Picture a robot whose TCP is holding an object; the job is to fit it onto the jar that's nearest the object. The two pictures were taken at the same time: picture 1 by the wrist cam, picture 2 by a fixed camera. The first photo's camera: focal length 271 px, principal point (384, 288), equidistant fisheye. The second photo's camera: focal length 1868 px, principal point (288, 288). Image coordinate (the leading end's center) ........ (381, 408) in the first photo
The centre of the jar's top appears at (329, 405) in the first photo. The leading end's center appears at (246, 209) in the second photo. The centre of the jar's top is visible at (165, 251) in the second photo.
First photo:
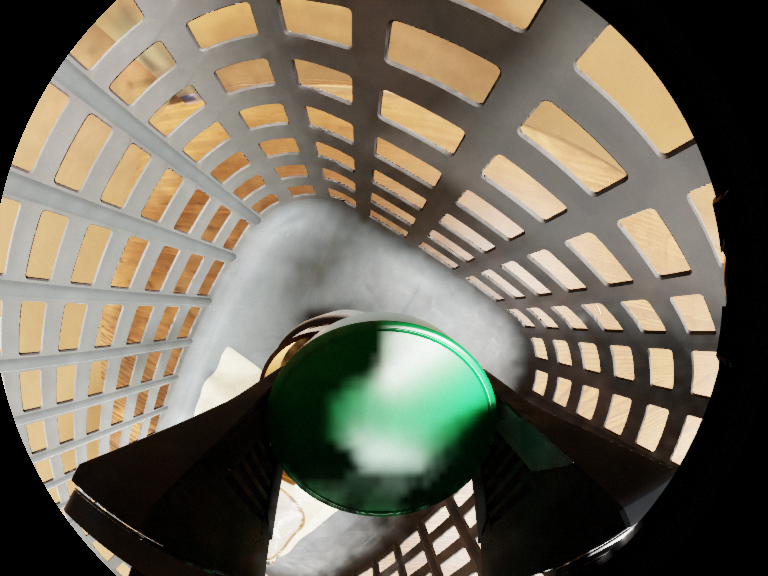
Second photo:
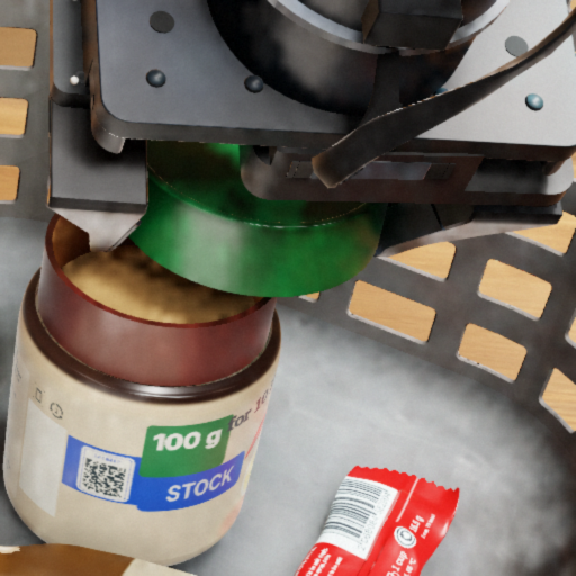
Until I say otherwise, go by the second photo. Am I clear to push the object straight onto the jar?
Not yet. Shift the object 17.9 mm to the left and 9.3 mm toward the viewer. Then push it straight on.
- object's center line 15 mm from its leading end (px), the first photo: (382, 430)
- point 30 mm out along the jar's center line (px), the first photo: (312, 445)
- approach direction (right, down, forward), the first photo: [-0.03, 0.02, 1.00]
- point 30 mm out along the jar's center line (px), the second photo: (183, 151)
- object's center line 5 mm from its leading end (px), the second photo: (250, 193)
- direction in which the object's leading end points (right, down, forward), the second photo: [-0.18, 0.76, 0.62]
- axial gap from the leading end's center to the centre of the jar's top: 10.4 mm
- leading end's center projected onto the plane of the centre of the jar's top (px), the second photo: (239, 243)
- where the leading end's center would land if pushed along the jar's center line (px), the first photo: (380, 397)
